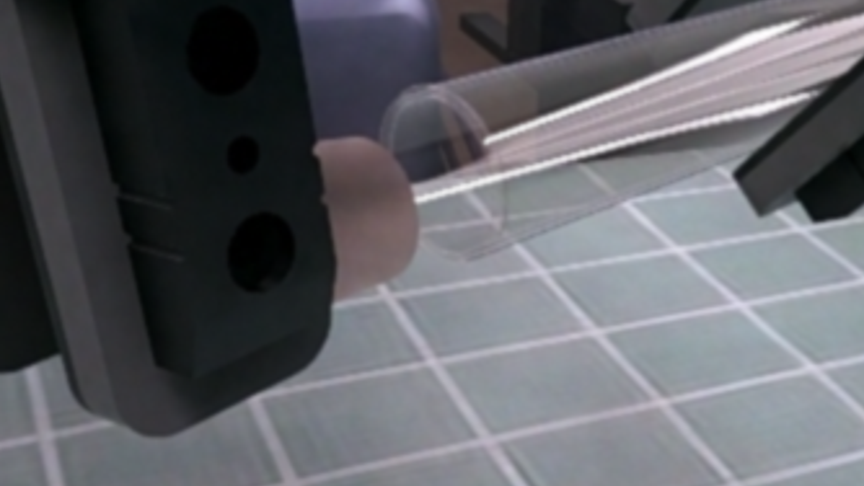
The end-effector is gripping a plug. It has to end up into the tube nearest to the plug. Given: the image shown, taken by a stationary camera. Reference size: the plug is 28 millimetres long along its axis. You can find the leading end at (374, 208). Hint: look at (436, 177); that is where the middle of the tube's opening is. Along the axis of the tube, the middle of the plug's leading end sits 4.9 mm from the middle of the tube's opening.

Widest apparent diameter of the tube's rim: 161 px
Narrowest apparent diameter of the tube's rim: 97 px
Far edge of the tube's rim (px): (392, 192)
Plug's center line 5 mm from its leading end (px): (335, 218)
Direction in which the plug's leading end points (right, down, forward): [0.66, -0.25, 0.71]
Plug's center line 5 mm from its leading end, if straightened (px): (336, 220)
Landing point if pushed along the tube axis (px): (410, 196)
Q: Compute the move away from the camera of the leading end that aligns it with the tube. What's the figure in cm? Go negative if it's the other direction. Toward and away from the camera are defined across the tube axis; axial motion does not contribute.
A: -0.5
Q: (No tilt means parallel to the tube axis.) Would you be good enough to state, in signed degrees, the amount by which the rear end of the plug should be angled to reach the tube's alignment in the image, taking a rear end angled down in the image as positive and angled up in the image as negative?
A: +3°
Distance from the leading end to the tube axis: 0.6 cm
